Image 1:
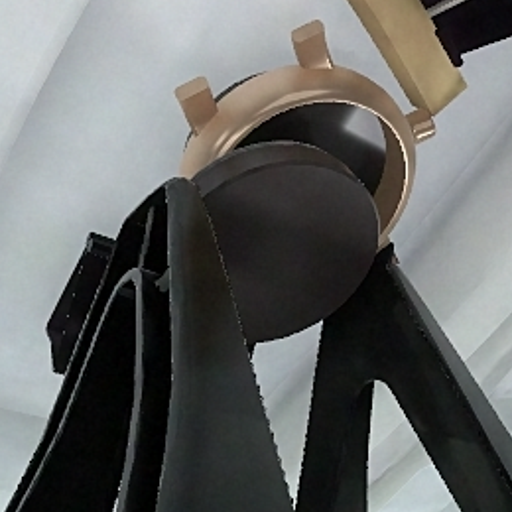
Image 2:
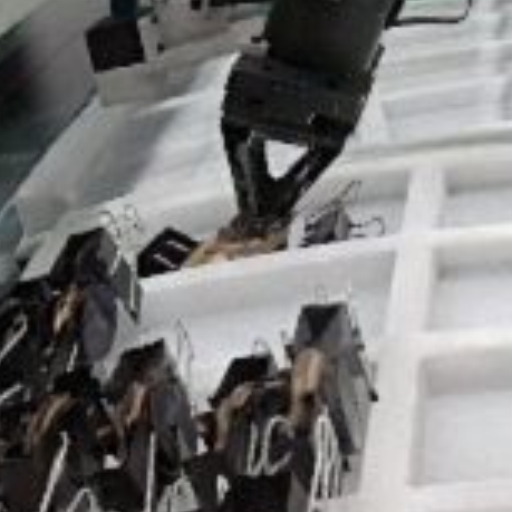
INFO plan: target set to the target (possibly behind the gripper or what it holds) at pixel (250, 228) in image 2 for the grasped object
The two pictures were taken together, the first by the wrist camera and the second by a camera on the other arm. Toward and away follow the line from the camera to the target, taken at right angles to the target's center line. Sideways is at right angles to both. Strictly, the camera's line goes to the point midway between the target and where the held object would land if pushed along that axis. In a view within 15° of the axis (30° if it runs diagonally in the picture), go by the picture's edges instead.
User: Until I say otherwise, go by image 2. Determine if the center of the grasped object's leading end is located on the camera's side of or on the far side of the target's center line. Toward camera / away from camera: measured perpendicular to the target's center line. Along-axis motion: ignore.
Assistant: Camera's side
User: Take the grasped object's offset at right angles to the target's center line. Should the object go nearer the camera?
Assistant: No
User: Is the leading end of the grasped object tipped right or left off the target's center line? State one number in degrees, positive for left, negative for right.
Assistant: 0
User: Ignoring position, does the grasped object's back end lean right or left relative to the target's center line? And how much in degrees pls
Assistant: 0 deg
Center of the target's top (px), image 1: (312, 200)
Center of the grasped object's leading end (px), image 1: (263, 237)
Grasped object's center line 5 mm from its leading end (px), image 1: (273, 256)
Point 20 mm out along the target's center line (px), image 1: (367, 278)
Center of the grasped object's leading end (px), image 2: (263, 226)
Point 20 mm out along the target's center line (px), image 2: (243, 196)
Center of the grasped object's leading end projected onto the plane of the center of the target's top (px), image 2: (264, 229)
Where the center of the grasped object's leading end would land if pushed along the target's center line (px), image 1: (259, 230)
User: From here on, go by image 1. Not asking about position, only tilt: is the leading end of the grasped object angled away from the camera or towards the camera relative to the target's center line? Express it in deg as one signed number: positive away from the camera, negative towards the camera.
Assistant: 0
